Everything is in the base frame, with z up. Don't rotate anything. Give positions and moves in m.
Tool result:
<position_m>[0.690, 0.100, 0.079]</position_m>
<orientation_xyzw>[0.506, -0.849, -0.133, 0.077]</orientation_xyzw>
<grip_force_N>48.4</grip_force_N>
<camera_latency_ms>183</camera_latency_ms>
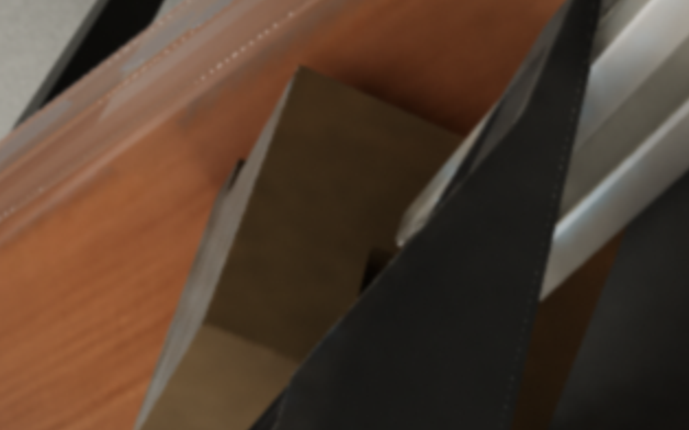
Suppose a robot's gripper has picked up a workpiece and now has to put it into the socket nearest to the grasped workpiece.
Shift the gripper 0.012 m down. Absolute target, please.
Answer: [0.690, 0.100, 0.067]
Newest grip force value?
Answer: 48.4 N
